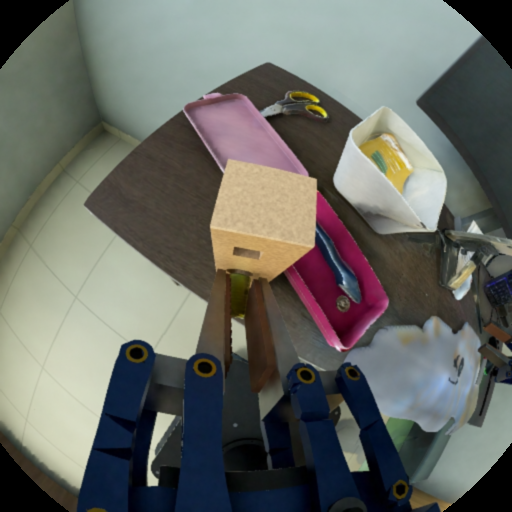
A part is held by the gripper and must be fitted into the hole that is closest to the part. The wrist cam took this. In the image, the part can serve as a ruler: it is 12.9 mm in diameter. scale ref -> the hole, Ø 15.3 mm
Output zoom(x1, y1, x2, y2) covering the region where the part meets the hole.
zoom(190, 230, 290, 330)
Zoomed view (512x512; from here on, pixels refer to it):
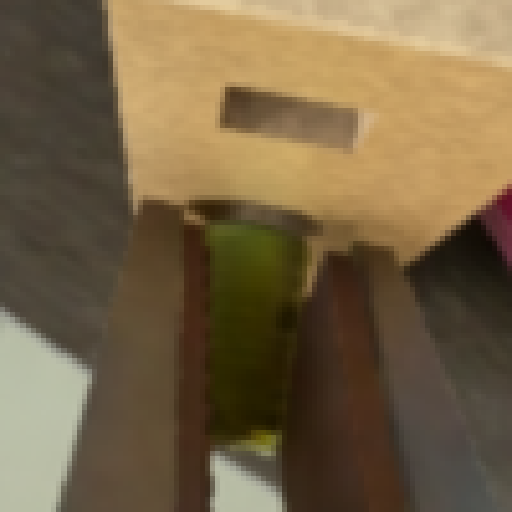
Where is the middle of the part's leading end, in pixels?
(254, 234)
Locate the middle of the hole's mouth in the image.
(256, 218)
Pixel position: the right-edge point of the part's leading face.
(314, 243)
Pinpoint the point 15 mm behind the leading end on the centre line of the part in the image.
(231, 372)
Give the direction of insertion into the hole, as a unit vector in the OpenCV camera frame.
[0.15, -0.95, 0.29]
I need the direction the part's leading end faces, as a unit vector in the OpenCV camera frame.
[0.14, -0.94, 0.30]
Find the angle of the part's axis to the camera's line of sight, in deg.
78
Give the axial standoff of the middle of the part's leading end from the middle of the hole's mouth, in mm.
1.3
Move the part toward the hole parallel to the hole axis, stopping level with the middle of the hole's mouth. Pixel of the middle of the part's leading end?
(256, 222)
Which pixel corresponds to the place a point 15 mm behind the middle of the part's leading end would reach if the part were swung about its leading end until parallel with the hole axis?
(231, 372)
